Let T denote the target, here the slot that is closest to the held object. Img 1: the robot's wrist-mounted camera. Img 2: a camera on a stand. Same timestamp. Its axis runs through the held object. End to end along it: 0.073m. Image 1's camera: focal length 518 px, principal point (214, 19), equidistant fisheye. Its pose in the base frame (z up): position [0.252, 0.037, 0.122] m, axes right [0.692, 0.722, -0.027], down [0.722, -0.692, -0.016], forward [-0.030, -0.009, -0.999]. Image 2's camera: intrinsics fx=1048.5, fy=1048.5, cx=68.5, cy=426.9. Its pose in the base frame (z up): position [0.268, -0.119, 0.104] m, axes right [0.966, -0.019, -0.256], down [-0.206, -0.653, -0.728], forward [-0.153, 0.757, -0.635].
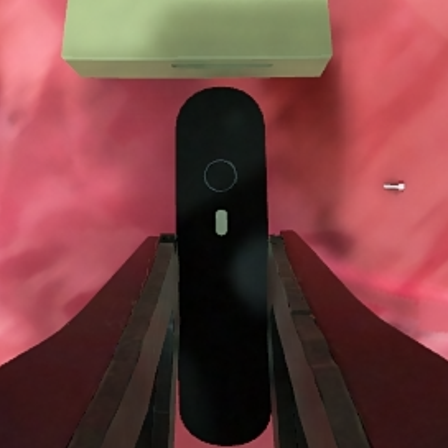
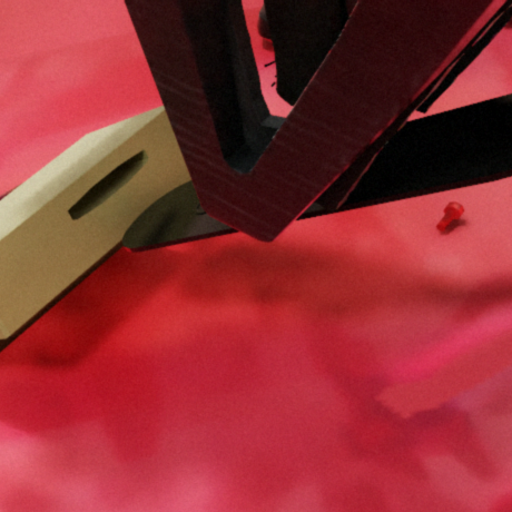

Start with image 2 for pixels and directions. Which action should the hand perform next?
Move the held object 6.7 mm up in the image and 1.6 mm closer to the camera. Then push it straight in.
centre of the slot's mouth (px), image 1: (222, 66)
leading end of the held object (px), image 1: (219, 87)
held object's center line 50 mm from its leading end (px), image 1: (223, 340)
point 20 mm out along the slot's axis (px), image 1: (222, 172)
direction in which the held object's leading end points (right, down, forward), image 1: [-0.02, -0.93, 0.37]
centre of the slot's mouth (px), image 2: (109, 184)
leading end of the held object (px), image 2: (137, 222)
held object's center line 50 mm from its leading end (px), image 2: (406, 158)
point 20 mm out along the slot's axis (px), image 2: (195, 159)
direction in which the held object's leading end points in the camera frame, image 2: [-0.59, -0.01, 0.81]
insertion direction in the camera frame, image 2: [-0.57, -0.01, 0.82]
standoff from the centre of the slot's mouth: 2.3 mm
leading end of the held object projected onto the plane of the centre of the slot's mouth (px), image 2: (128, 224)
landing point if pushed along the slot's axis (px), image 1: (219, 76)
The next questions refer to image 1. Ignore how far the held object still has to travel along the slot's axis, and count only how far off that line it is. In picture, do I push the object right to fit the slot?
Yes
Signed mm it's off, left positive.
0.6 mm
